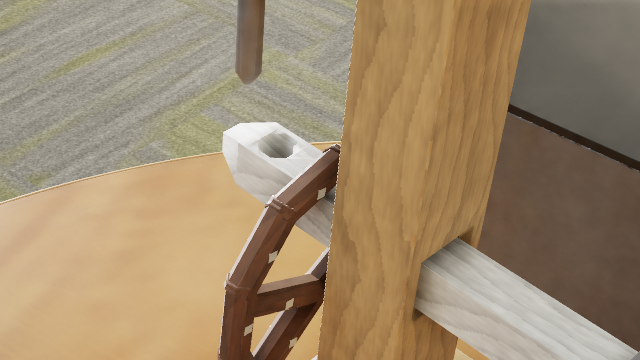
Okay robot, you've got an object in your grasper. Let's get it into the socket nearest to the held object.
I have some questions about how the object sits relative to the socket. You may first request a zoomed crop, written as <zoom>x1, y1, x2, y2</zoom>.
<zoom>90, 0, 360, 270</zoom>
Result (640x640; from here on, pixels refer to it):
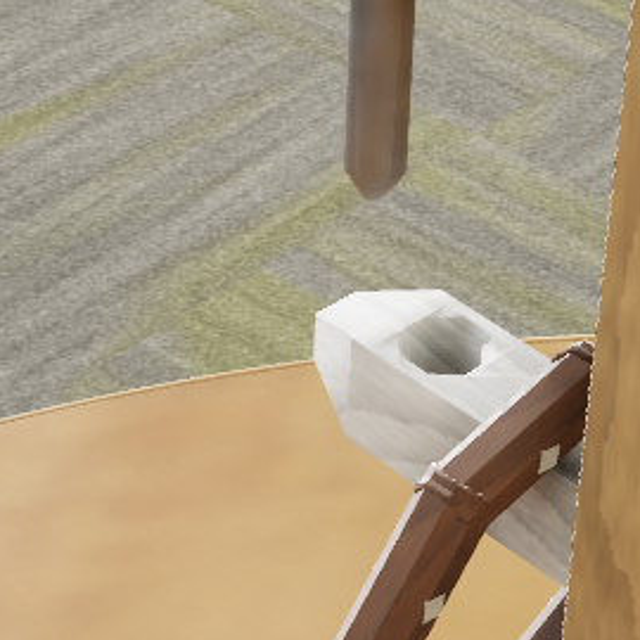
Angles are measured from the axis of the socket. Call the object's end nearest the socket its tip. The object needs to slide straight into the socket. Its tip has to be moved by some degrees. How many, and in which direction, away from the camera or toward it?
4 degrees, toward the camera.
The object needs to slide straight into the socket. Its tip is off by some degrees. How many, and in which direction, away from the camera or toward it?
4 degrees, away from the camera.
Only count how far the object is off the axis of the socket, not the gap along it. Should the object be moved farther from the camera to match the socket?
No
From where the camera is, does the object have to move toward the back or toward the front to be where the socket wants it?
front
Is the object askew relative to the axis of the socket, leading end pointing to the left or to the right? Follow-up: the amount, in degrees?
0 deg
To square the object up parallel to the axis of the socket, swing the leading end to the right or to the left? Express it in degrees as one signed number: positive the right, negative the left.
0
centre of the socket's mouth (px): x=446, y=345
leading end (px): x=374, y=194
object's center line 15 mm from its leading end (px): x=379, y=68
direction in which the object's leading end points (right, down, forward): [-0.08, 0.73, 0.68]
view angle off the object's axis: 52 deg
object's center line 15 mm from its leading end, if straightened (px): x=380, y=62
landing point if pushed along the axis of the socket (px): x=368, y=318
